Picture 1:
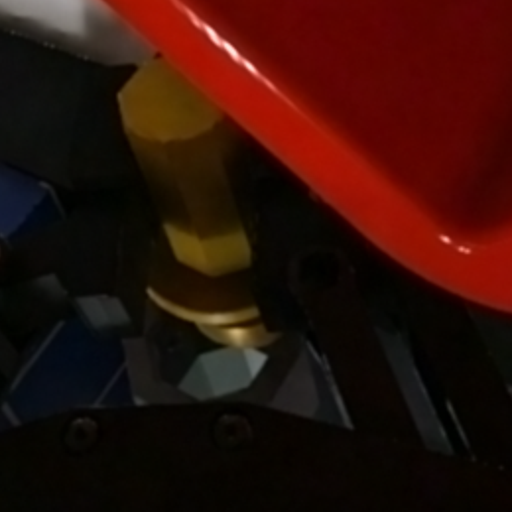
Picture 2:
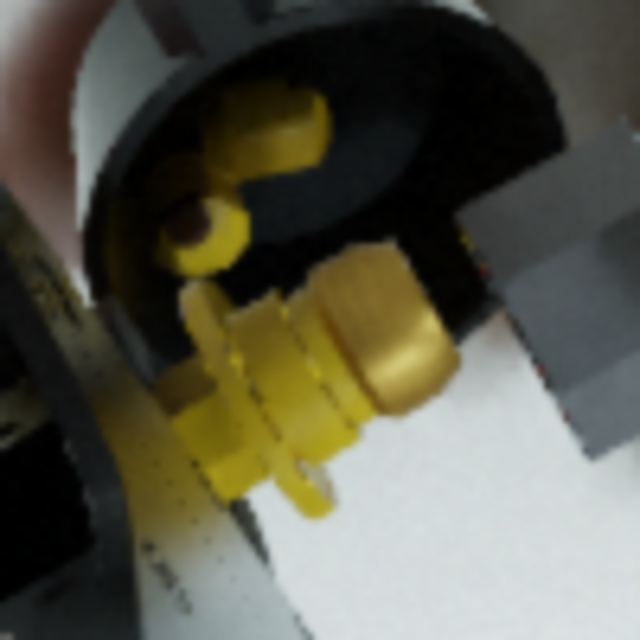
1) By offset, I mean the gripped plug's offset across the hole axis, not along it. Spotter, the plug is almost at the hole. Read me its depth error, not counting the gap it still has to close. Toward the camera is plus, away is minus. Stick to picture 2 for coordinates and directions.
+0.7 mm
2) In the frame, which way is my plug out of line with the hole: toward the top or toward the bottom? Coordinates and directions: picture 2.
top
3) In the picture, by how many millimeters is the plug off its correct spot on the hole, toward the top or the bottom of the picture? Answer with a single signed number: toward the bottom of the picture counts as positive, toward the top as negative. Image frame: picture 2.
-7.8 mm
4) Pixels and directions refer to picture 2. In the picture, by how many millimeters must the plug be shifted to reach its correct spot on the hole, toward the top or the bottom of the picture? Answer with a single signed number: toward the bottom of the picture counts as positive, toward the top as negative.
+7.8 mm
